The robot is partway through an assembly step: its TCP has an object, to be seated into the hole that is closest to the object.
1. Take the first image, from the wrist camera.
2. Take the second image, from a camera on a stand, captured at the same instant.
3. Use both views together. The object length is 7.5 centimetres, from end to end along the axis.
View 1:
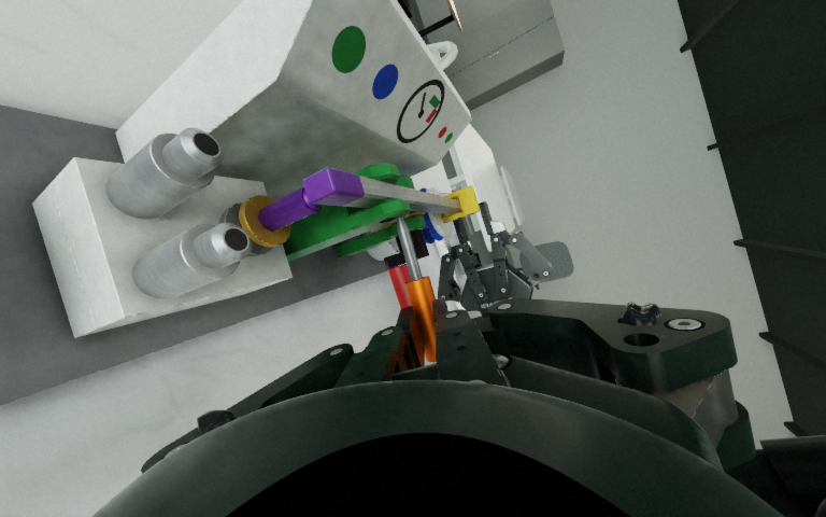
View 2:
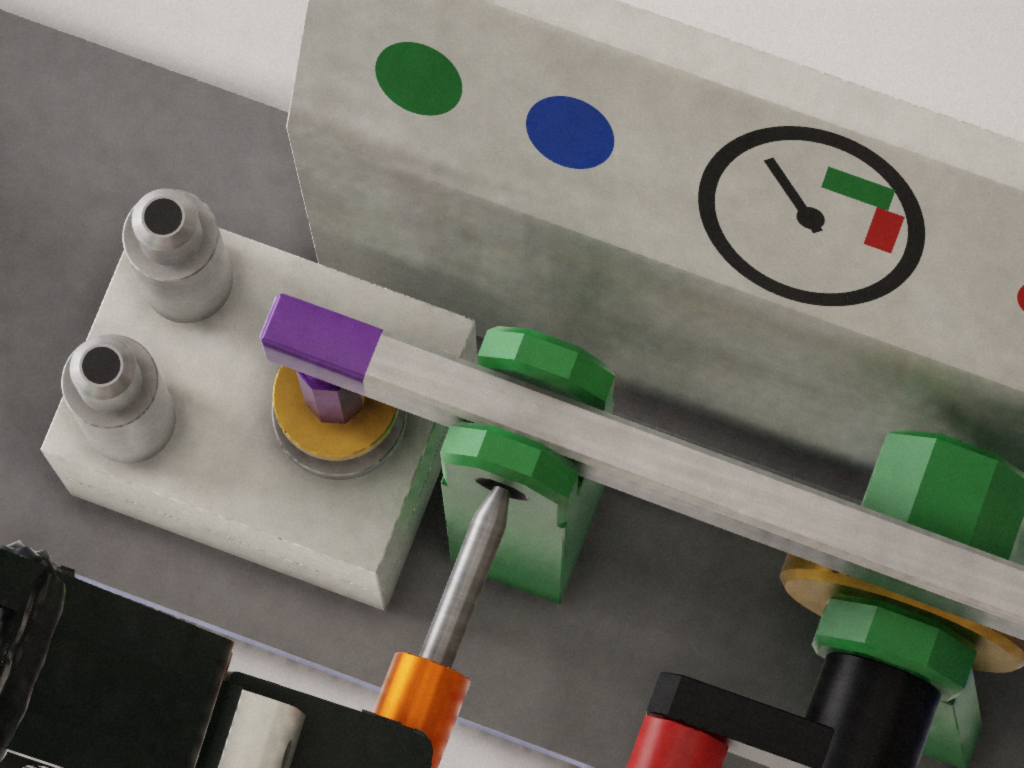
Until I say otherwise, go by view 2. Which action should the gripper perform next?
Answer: Move the object 6.4 mm to the far side. Then guide it straight in.
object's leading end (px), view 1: (399, 218)
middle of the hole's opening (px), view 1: (388, 220)
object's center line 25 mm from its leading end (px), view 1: (412, 264)
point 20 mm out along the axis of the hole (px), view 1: (399, 256)
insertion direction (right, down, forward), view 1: [-0.29, -0.96, 0.00]
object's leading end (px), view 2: (502, 489)
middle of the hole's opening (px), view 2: (501, 488)
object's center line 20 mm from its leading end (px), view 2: (461, 595)
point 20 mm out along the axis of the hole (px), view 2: (460, 593)
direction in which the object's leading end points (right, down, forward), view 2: [0.36, -0.91, 0.20]
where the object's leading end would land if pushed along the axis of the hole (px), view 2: (504, 482)
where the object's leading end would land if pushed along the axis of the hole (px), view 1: (398, 216)
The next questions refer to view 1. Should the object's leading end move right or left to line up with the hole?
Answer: left
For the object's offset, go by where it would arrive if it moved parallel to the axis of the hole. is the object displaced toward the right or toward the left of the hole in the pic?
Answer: toward the right
